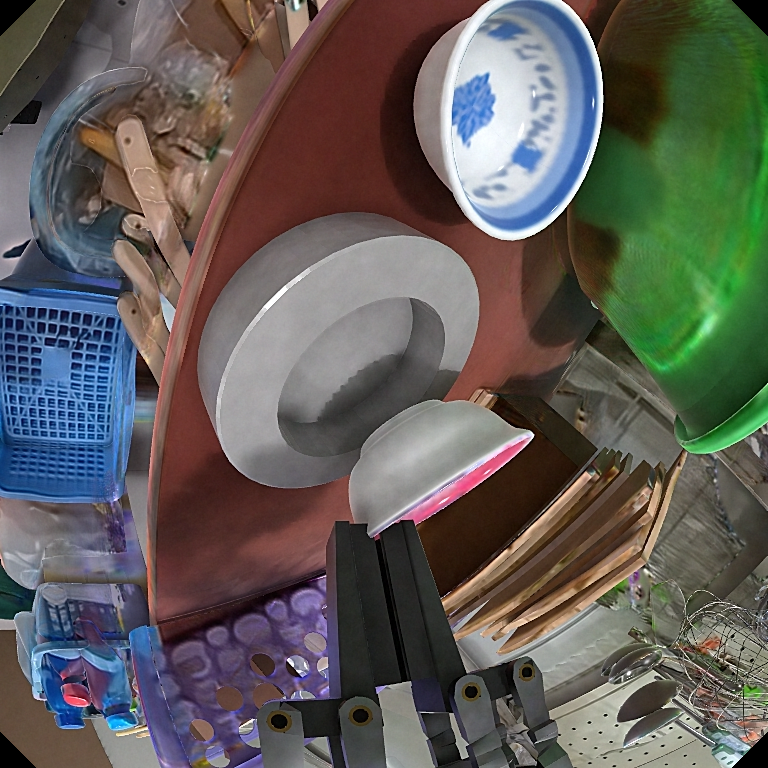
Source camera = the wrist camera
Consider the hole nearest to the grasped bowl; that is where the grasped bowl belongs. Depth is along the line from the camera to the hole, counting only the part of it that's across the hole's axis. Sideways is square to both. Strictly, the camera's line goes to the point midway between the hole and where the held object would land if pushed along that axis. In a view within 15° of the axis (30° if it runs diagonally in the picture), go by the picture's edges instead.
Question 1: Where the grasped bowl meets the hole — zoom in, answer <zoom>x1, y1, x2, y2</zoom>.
<zoom>210, 220, 520, 530</zoom>
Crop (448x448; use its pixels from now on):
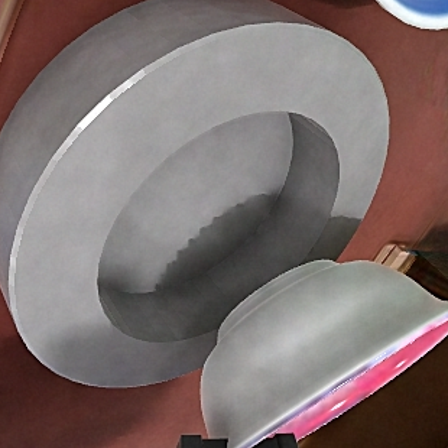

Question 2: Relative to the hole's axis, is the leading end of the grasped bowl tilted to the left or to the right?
Right

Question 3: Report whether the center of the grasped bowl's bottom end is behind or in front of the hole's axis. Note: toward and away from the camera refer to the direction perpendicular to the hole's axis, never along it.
Behind

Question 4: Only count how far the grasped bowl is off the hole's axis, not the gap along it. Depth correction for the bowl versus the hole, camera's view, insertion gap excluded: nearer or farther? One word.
nearer

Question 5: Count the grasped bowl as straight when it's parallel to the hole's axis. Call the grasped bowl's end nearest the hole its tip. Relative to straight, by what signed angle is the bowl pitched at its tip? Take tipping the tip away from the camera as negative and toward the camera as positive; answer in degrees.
+8°

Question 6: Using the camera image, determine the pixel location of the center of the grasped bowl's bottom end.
(278, 303)

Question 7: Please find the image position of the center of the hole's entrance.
(231, 240)

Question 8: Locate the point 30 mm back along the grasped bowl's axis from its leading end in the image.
(333, 387)

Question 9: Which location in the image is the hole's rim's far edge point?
(275, 290)

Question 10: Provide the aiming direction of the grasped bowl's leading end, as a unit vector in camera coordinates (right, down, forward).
[-0.50, -0.75, 0.42]

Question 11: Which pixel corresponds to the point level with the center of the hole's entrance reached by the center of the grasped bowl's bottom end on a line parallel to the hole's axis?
(264, 287)

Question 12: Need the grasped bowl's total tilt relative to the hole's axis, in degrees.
12 degrees

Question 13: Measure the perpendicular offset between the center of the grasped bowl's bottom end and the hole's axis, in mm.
30.6 mm
